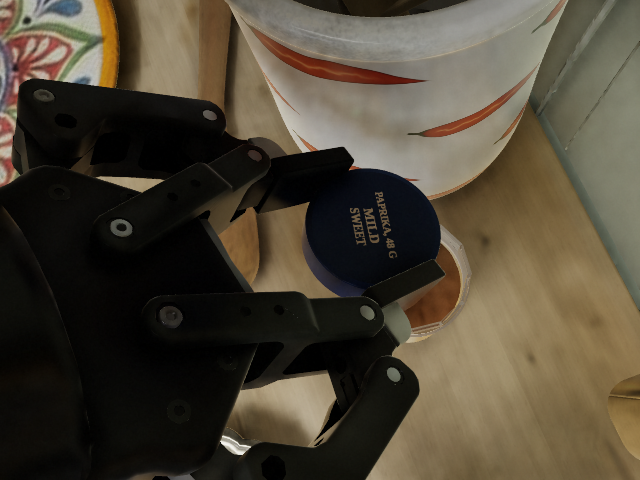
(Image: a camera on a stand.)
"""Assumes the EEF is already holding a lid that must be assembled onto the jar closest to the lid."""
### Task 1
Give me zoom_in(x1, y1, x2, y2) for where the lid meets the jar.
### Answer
zoom_in(210, 70, 560, 420)
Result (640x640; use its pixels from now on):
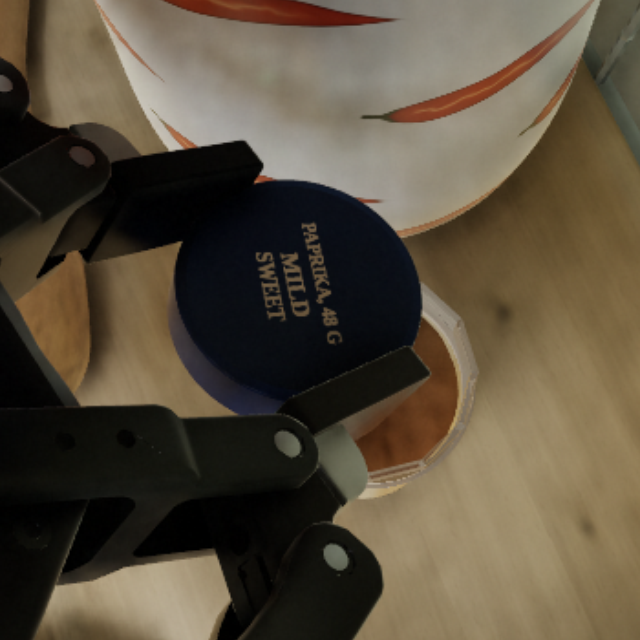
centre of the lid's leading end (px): (287, 313)
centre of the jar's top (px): (369, 371)
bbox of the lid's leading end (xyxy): [167, 210, 405, 428]
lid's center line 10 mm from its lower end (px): (296, 290)
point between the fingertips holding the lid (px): (316, 282)
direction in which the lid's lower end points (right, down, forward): [-0.11, 0.46, 0.88]
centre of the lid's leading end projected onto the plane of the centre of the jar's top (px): (290, 323)
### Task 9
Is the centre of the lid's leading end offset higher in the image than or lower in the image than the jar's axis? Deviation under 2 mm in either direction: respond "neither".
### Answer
higher
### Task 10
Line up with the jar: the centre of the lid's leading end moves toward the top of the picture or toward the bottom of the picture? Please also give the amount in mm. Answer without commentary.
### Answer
11 mm down
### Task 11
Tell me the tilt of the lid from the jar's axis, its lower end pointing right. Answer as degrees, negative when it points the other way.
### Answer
-14
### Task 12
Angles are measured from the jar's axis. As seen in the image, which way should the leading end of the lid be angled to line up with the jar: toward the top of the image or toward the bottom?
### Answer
top
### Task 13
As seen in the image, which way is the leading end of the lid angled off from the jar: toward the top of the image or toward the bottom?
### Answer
bottom
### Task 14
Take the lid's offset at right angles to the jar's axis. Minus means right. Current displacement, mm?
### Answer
16 mm
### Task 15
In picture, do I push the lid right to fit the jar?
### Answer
Yes
